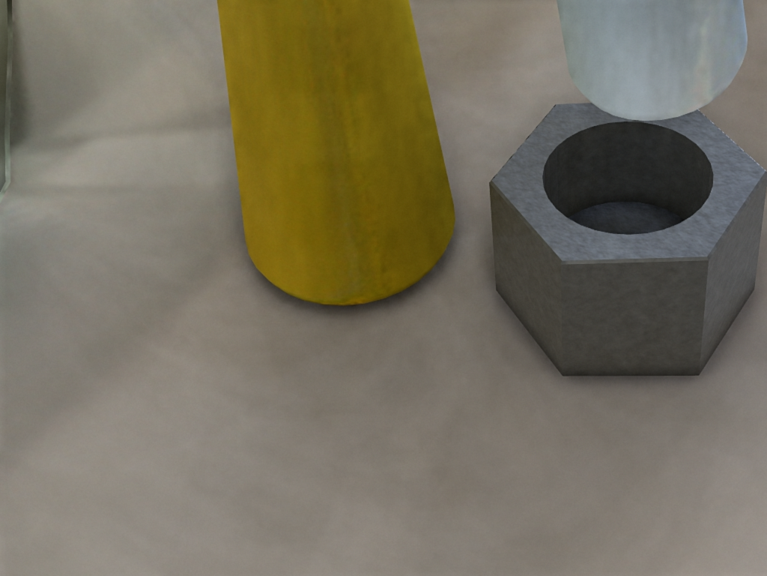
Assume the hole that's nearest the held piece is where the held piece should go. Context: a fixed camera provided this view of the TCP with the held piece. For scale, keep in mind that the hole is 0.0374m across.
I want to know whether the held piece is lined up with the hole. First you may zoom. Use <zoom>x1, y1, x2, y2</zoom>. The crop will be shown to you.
<zoom>397, 0, 767, 370</zoom>
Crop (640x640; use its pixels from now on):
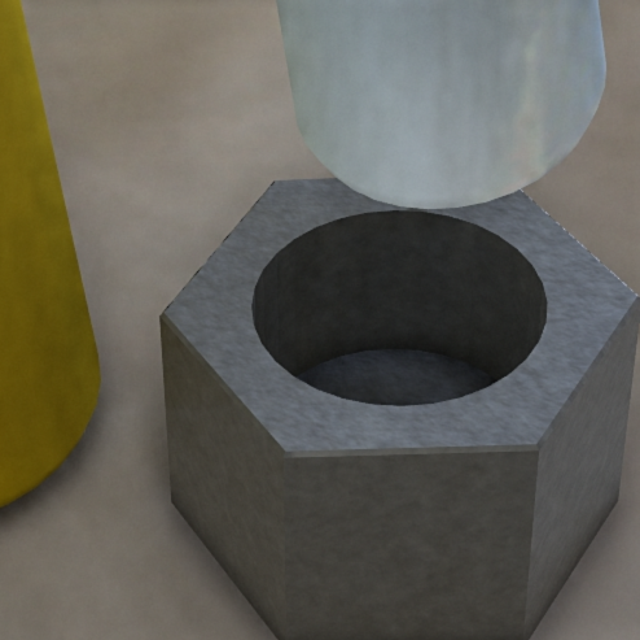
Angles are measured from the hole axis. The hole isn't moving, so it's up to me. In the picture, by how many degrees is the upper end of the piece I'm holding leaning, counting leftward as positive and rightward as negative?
8°
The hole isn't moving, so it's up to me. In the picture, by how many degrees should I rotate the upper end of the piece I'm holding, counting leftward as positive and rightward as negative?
-8°
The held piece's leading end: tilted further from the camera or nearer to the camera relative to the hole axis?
further
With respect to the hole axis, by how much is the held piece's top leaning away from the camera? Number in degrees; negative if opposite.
-6
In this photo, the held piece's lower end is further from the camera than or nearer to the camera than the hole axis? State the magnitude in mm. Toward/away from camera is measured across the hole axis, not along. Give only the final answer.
0.9 mm nearer
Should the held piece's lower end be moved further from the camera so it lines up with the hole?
yes
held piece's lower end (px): x=451, y=106
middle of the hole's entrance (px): x=398, y=304
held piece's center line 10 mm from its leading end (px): x=441, y=44
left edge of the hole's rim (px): x=251, y=301
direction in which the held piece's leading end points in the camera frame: [0.25, 0.61, 0.75]
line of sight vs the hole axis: 48 degrees
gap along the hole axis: 32.3 mm
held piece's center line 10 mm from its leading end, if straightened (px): x=454, y=37
